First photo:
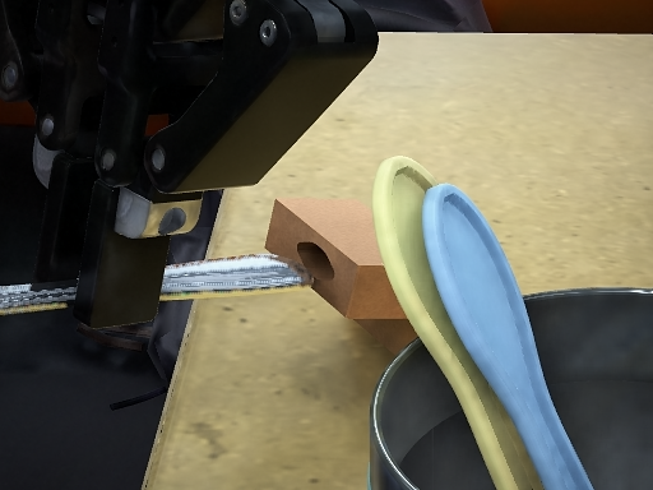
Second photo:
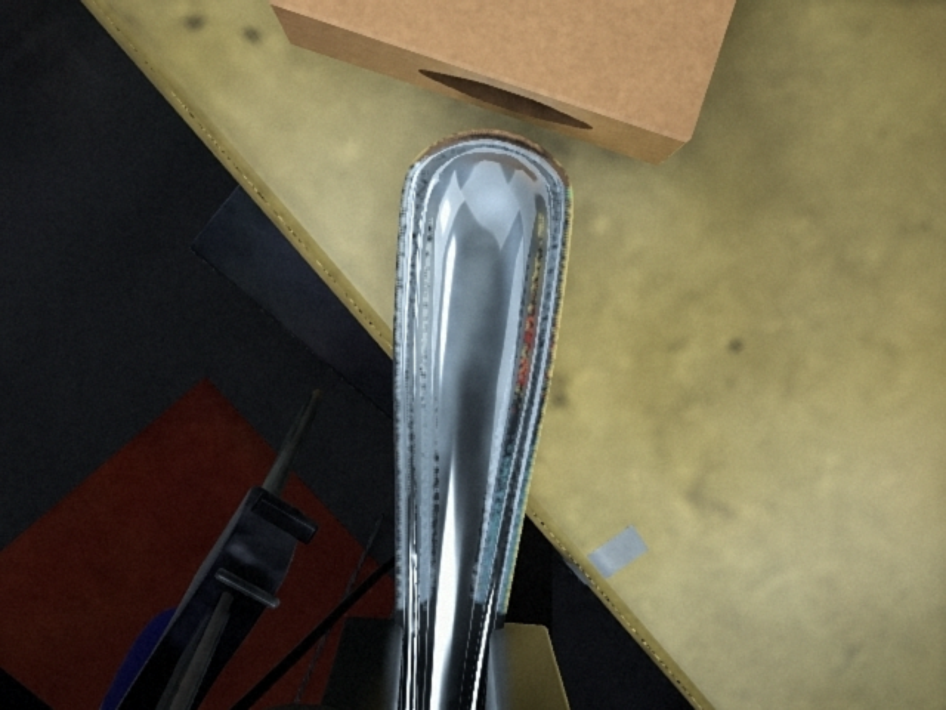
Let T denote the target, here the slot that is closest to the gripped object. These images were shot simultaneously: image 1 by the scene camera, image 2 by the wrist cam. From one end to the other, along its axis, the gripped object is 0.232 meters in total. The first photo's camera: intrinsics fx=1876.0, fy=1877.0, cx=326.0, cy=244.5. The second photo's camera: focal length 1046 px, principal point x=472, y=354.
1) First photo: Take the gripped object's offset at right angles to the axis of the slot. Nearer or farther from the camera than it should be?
farther

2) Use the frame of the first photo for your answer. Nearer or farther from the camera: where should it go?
nearer

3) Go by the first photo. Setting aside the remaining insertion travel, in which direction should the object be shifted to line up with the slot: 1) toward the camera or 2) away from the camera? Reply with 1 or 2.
1

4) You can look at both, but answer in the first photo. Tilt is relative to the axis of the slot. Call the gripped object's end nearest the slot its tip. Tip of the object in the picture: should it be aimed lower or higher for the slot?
lower

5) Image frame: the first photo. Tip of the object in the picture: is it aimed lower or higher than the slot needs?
higher

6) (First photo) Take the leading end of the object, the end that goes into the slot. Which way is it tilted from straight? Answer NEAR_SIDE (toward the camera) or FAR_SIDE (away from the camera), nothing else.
FAR_SIDE

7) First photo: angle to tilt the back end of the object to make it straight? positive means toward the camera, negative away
-12°

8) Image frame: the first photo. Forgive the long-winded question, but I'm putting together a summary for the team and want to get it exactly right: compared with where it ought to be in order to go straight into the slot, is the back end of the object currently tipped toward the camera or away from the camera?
Toward

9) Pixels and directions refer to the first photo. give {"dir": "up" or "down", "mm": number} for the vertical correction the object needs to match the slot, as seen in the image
{"dir": "up", "mm": 2.4}
